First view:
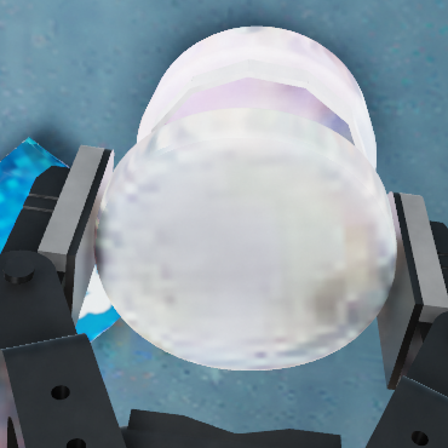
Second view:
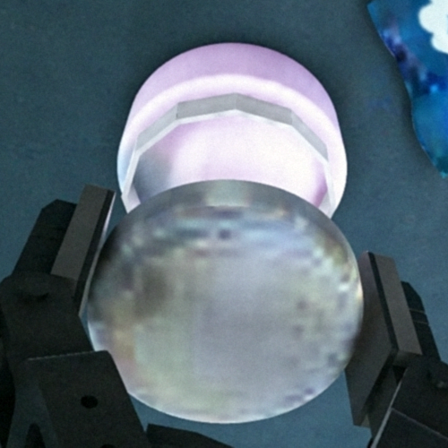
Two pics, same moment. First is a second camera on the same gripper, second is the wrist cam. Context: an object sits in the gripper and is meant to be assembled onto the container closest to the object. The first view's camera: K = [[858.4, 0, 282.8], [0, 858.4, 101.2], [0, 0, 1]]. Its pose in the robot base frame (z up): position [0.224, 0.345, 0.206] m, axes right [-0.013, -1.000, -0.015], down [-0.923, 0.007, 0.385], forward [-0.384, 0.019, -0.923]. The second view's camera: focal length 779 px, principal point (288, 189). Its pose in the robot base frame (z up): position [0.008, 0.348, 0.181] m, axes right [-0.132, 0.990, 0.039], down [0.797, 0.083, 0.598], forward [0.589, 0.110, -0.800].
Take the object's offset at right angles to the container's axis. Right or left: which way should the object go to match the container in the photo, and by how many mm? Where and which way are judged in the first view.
Right, 1 mm

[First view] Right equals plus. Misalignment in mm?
-1 mm

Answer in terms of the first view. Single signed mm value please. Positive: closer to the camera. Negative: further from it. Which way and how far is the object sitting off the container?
3

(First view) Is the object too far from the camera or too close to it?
Too close to the camera, by 3 mm.

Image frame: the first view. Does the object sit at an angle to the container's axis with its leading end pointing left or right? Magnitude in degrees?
1° left

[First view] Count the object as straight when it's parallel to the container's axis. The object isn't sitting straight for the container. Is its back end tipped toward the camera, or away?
Away

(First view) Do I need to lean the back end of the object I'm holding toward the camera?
Yes.

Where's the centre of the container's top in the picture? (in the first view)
(256, 177)

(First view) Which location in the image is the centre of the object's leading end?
(247, 233)

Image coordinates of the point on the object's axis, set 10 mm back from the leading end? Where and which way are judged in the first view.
(245, 265)

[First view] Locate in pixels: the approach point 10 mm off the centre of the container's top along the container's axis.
(254, 197)

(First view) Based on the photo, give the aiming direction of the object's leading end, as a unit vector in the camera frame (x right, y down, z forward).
[0.01, -0.49, 0.87]

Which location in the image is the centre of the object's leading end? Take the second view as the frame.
(227, 295)

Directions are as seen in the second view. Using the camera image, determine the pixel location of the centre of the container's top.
(230, 202)

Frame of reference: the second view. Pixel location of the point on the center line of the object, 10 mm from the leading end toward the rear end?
(226, 324)

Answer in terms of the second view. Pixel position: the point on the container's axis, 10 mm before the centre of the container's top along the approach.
(229, 227)

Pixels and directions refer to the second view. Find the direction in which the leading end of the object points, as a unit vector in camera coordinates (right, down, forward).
[-0.05, -0.50, 0.87]

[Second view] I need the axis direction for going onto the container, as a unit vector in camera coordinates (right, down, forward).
[-0.04, -0.60, 0.80]

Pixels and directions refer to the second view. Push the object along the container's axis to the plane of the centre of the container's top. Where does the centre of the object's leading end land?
(230, 211)

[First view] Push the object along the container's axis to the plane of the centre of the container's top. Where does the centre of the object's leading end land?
(254, 166)
